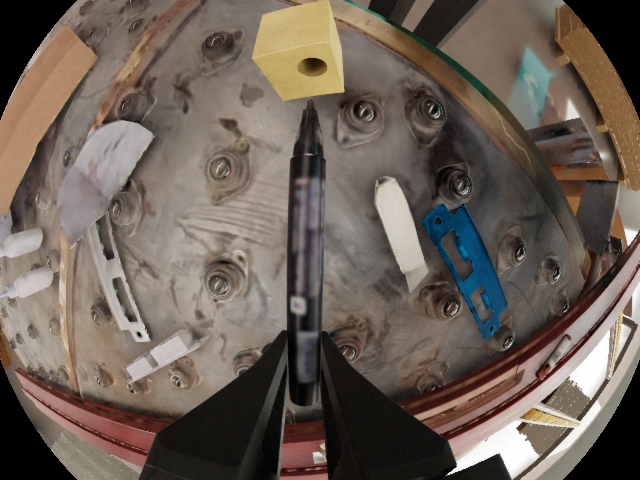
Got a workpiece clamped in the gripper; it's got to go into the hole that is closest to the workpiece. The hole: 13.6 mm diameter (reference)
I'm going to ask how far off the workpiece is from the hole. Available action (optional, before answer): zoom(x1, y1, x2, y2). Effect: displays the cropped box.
zoom(190, 0, 390, 200)
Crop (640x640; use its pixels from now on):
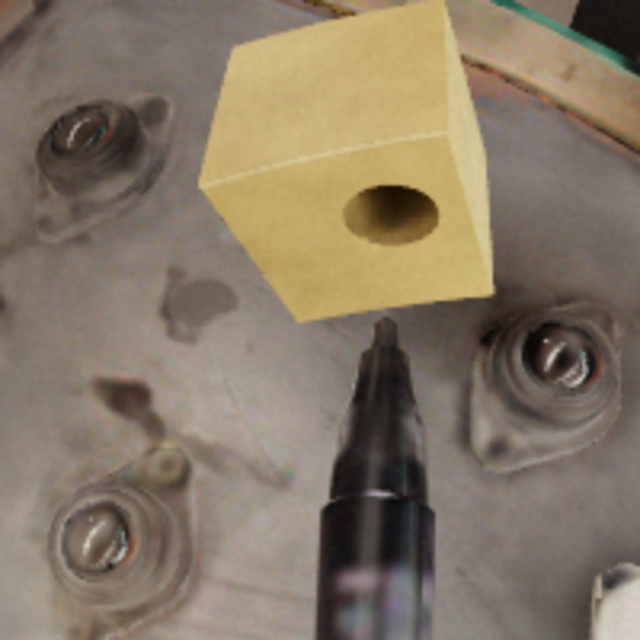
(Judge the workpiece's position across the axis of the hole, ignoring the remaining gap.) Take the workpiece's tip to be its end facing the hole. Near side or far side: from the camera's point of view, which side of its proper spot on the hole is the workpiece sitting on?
Far side
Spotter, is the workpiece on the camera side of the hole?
No
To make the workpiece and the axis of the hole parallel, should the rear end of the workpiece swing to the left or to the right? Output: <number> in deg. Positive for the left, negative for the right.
-1.1
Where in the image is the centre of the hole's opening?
[391, 216]
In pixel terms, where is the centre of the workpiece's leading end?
[386, 318]
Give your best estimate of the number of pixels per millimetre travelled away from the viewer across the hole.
4.5
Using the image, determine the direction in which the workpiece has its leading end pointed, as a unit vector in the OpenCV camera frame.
[0.02, -1.00, -0.02]
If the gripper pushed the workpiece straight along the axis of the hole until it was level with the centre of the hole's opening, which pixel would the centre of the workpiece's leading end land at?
[388, 247]
